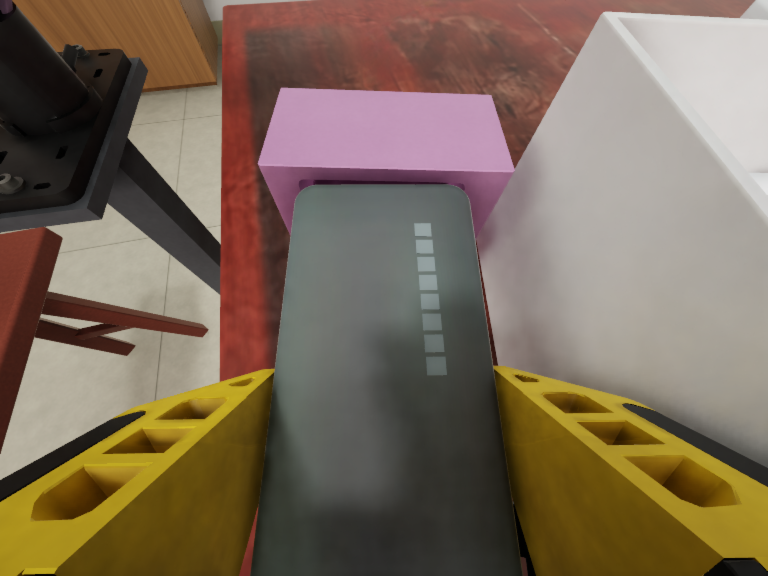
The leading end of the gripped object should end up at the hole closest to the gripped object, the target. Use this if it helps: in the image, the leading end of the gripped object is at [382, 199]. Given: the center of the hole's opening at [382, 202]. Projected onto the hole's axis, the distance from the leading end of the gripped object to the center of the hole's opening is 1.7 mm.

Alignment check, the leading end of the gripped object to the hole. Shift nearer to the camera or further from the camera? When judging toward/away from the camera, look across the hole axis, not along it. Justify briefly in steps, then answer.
Leading end at [382, 199], hole at [382, 202]
Gap along the axis ≈ 1.7 mm
Pushed straight in, it lands at [382, 197]
Its miss has a component of 5.2 px nearer to the camera
Scale that way ≈ 1.64 px/mm
Offset = 5.2 / 1.64 = 3.2 mm
Answer: Further

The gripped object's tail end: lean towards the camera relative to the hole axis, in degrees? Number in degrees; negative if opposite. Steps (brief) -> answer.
If it were straight, the gripped object would be seen about 45° from end-on
It's seen about 52° from end-on
Its tail end leans 52 - 45 = 7° further from the camera, so its leading end points nearer to the camera
Answer: -7

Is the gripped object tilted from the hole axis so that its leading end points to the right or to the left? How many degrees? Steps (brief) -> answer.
Leading end at [382, 199]
50 mm back along its center line: [383, 309]
If it were straight, that would be at [382, 304]
The difference has a component of 1.6 px to the right
At about 2.7 px/mm, that's 1.6 / 2.7 = 0.6 mm
Its tail end leans asin(0.6 / 50) = 1° that way, so its leading end points to the left
Answer: 1° left

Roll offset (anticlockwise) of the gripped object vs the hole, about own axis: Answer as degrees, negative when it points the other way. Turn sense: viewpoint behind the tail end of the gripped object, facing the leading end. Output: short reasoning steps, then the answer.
Across its leading end, its midline runs from [311, 200] to [452, 199]
Matched to the hole, that would run from [311, 199] to [451, 200]
So it's rolled about 1° anticlockwise
Answer: 1
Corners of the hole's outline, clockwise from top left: [296, 178], [467, 183], [452, 221], [309, 218]
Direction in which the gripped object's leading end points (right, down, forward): [-0.01, -0.94, 0.33]
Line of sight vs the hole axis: 46°
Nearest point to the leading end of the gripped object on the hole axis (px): [382, 205]
